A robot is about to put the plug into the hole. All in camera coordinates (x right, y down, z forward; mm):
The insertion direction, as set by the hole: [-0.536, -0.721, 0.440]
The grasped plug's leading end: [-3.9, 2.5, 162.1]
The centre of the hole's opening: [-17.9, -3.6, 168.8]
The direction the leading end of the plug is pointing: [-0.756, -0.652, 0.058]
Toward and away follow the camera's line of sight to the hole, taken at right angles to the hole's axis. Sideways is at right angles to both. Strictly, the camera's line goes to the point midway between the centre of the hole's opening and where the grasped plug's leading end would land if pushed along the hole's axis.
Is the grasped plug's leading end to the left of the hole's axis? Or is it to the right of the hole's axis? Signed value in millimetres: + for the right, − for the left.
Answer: 7.6
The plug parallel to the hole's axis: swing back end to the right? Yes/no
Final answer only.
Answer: no
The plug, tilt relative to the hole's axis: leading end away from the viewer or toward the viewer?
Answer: toward
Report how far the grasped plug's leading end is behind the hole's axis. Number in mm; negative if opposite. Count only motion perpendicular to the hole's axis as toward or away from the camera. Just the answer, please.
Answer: -0.6
